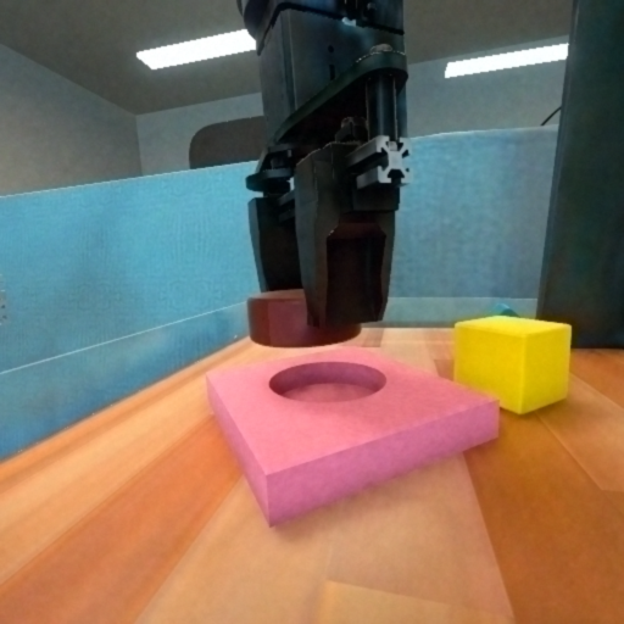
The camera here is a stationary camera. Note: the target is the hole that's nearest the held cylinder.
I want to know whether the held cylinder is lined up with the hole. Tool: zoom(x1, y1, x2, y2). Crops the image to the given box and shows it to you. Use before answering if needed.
zoom(170, 190, 440, 460)
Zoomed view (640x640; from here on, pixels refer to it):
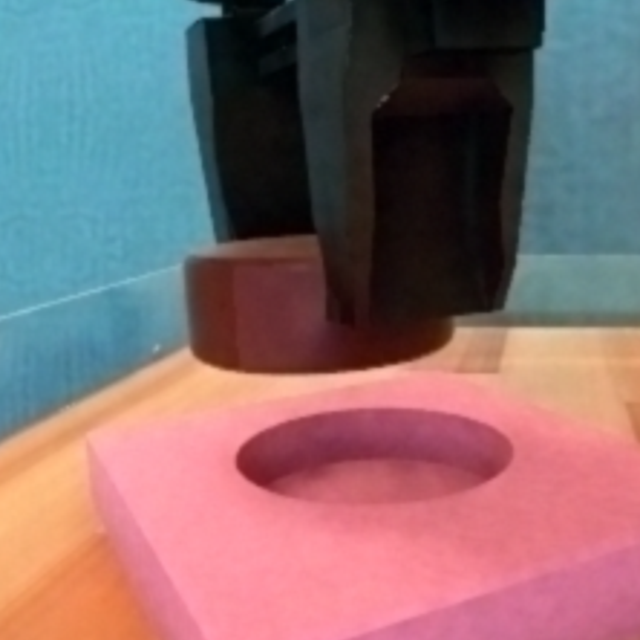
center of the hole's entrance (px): (373, 448)
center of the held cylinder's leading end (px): (322, 346)
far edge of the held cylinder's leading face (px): (324, 322)
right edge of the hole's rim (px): (510, 442)
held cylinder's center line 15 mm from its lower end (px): (317, 253)
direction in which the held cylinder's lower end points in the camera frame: [0.06, 0.99, 0.14]
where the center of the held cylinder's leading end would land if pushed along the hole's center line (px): (327, 443)
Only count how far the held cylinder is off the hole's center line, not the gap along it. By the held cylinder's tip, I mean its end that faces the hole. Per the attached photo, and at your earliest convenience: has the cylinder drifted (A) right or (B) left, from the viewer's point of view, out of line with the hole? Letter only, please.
B
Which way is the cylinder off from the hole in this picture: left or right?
left
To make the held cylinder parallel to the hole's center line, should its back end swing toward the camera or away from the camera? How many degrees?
toward, 1°
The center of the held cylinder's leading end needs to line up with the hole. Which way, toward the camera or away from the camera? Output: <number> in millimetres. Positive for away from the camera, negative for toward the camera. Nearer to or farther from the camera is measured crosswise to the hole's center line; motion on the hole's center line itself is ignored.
-3.1
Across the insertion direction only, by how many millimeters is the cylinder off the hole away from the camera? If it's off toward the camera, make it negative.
+3.1 mm
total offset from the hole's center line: 8.0 mm
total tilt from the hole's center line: 1°
